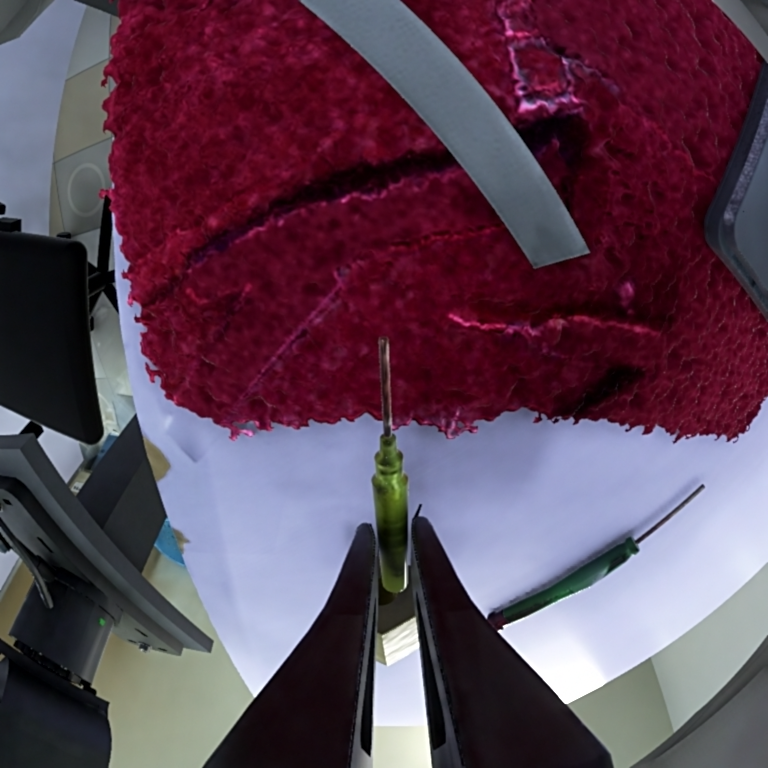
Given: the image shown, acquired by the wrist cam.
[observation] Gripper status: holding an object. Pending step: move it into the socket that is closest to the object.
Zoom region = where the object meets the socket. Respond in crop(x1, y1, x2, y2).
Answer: crop(330, 500, 480, 650)
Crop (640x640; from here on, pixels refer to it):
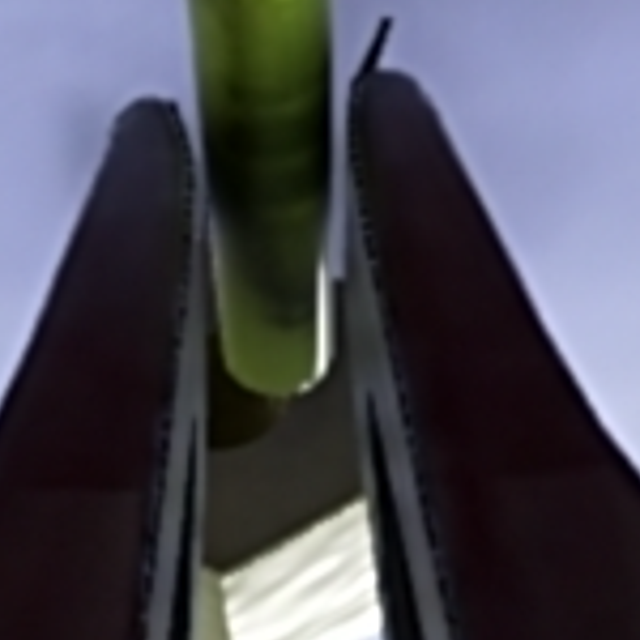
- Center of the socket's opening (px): (217, 391)
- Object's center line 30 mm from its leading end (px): (265, 108)
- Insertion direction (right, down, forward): [0.05, 0.85, 0.52]
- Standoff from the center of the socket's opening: 13 mm
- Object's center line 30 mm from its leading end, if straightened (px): (263, 128)
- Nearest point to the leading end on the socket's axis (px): (207, 316)
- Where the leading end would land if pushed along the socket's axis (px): (283, 427)

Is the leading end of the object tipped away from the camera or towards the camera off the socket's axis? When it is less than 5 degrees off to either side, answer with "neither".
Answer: neither

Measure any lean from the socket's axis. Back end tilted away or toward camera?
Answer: away

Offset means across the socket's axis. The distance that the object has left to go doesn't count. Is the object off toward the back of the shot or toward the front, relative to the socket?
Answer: Toward the front

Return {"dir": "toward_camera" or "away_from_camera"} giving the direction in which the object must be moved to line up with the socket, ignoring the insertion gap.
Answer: {"dir": "away_from_camera"}
